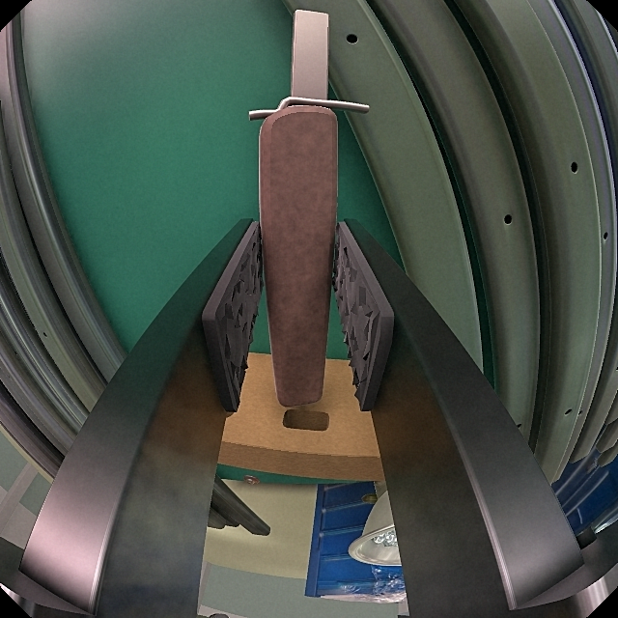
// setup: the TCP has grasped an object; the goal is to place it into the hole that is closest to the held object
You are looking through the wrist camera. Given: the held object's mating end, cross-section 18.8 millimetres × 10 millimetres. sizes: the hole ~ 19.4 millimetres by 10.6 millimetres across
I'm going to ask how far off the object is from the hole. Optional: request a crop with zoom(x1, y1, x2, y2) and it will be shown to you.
zoom(130, 230, 370, 470)
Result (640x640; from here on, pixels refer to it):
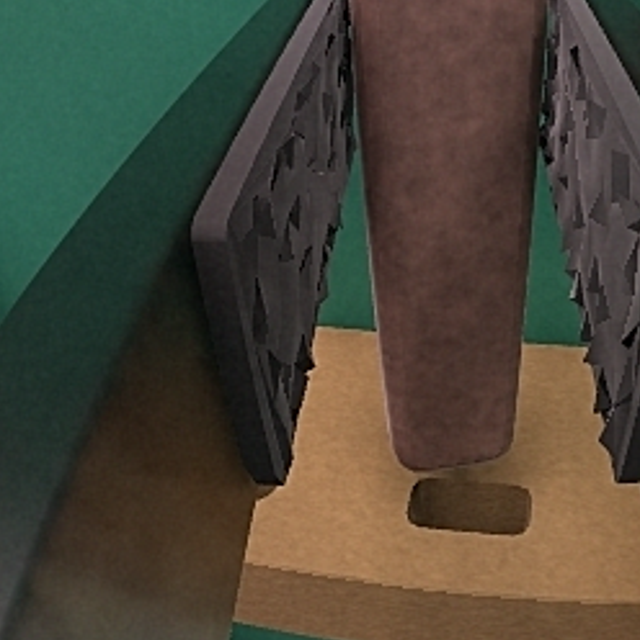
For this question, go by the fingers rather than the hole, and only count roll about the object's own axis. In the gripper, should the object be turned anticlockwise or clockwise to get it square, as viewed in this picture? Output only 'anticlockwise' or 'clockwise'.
clockwise
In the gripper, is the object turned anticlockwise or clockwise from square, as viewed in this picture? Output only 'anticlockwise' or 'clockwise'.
anticlockwise
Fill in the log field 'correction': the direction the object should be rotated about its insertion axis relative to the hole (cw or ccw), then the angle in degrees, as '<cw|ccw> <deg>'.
cw 19.9
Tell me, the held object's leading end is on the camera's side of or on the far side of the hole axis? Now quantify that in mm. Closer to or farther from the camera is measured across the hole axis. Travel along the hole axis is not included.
3.1 mm to the far side
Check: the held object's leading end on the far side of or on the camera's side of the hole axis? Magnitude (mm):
3.1 mm to the far side
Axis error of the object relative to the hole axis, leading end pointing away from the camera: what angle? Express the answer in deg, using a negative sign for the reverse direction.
-1.5
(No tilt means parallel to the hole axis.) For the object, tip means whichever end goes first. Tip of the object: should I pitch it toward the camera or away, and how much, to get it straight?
Away, 1.5°
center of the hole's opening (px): (469, 506)
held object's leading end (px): (451, 452)
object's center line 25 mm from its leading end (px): (450, 320)
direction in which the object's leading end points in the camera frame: [-0.02, 0.89, 0.46]
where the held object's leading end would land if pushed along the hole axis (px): (452, 491)
